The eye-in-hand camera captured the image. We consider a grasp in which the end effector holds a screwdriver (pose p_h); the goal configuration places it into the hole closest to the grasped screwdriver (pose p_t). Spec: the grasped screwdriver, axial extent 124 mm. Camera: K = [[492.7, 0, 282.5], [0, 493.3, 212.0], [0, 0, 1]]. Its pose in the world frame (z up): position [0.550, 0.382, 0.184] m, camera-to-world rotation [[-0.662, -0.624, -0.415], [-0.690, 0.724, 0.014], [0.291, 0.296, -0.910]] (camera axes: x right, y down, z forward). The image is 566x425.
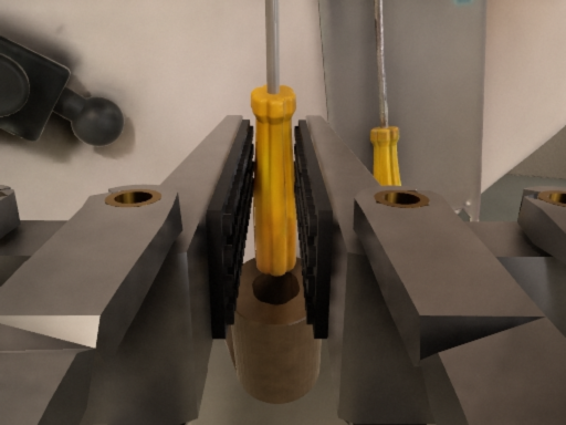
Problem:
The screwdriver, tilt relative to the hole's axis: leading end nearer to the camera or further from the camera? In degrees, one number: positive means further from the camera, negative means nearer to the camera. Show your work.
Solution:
Leading end at (275, 265)
50 mm back along its center line: (273, 121)
If it were straight, that would be at (271, 122)
The difference has a component of 1.1 px further from the camera
At about 1.92 px/mm, that's 1.1 / 1.92 = 0.6 mm
Its back end leans asin(0.6 / 50) = 1° that way, so its leading end points nearer to the camera
Answer: -1

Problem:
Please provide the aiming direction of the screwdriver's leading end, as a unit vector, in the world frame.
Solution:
[-0.75, 0.58, -0.33]

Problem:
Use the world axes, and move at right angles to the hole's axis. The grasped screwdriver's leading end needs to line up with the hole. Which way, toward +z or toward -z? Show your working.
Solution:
Move to the right ≈ -0.1 mm, along [-0.65, -0.71, 0.27]
Move further from the camera ≈ -3.5 mm, along [0.09, -0.42, -0.90]
z: -0.1 × 0.27 + -3.5 × -0.9 = 3.1 mm
Answer: +z

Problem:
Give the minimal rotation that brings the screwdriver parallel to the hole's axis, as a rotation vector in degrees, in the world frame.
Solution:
[0, 0, 1]

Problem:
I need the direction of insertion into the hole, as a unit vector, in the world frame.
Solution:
[-0.75, 0.57, -0.33]

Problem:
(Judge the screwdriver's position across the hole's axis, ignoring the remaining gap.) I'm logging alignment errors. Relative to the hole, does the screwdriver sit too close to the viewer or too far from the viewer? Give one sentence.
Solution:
It sits too far from the viewer.

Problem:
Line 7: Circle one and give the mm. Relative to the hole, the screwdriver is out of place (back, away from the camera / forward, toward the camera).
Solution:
Back, away from the camera, 3.5 mm

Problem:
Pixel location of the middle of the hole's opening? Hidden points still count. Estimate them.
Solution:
(275, 286)

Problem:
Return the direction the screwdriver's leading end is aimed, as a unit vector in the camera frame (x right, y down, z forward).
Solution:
[0.00, 0.79, 0.62]

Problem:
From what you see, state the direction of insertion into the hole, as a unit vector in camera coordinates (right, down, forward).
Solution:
[0.01, 0.78, 0.62]

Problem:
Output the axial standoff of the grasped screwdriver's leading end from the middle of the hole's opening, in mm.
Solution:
5.8

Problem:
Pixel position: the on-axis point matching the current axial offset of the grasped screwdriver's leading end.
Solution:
(275, 273)

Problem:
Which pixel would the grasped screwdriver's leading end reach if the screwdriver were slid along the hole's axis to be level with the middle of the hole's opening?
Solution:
(275, 278)

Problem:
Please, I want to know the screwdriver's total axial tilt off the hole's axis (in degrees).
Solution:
1
